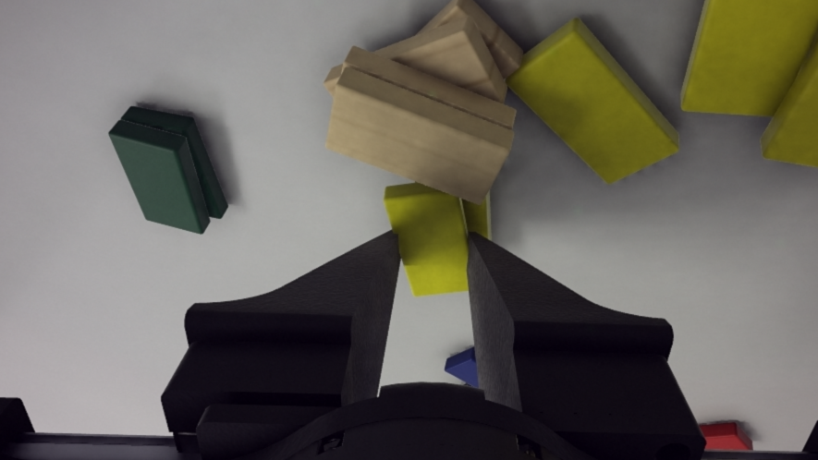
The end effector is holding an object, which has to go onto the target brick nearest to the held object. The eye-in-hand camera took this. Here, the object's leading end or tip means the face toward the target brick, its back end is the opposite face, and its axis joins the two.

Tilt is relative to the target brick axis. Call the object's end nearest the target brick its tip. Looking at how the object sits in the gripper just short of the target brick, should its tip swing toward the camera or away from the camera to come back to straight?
Its tip should swing 10° toward the camera.
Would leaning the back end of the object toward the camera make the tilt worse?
Yes
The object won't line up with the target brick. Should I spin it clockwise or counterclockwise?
Spin it 7° clockwise.
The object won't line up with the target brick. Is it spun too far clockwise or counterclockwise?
It's spun 7° too far counterclockwise.
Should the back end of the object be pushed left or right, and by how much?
Left, 10°
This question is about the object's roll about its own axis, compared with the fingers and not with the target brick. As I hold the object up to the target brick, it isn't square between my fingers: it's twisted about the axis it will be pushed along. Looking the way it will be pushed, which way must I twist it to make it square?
Clockwise
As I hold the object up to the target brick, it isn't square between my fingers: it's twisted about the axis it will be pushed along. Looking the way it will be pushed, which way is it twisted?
Counterclockwise
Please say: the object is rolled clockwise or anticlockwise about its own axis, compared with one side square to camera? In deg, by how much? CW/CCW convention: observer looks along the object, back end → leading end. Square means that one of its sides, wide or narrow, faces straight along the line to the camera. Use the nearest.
12° anticlockwise
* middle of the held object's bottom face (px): (433, 233)
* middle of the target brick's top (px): (452, 225)
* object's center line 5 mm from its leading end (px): (433, 244)
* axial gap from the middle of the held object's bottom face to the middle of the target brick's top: 4.6 mm
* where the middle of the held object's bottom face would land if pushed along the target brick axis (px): (437, 222)
